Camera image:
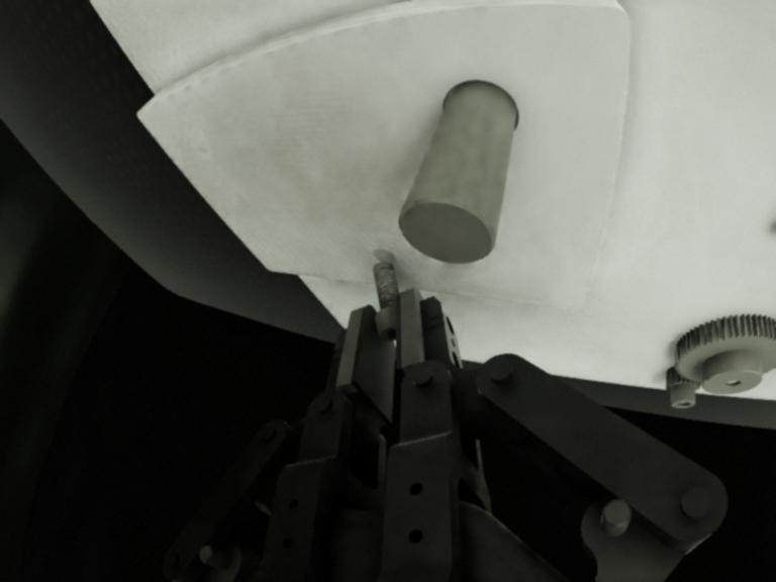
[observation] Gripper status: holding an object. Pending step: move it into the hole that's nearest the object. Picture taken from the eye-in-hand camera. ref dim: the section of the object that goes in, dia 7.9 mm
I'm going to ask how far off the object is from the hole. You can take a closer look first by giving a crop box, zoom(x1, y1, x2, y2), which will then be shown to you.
zoom(310, 220, 430, 340)
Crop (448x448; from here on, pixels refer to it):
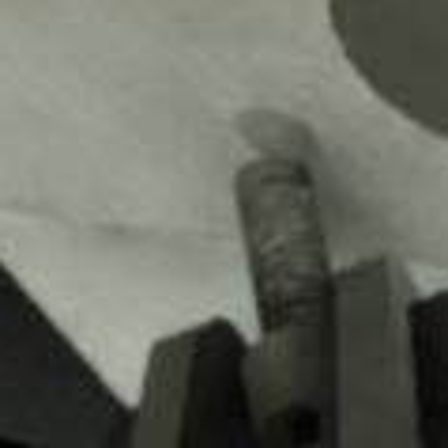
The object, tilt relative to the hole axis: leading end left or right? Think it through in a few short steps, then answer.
Leading end at [271, 176]
20 mm back along its center line: [306, 351]
If it were straight, that would be at [204, 348]
The difference has a component of 95.1 px right
At about 10.54 px/mm, that's 95.1 / 10.54 = 9.0 mm
Its back end leans asin(9.0 / 20) = 27° that way, so its leading end points left
So: left
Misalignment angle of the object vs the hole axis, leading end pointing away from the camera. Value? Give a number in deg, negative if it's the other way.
+10
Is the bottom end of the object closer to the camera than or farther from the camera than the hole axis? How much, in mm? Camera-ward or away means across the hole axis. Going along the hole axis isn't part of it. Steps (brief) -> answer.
Leading end at [271, 176], hole at [276, 137]
Gap along the axis ≈ 2.6 mm
Pushed straight in, it lands at [280, 156]
Its miss has a component of 16.3 px farther from the camera
Scale that way ≈ 5.01 px/mm
Offset = 16.3 / 5.01 = 3.3 mm
So: farther, 3.3 mm
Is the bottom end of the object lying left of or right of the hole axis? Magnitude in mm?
right, 1.0 mm
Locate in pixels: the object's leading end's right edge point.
[309, 177]
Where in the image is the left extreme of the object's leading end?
[233, 176]
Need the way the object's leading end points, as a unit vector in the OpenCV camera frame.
[-0.17, -0.85, 0.50]
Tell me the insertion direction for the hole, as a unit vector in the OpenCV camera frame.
[0.32, -0.84, 0.44]
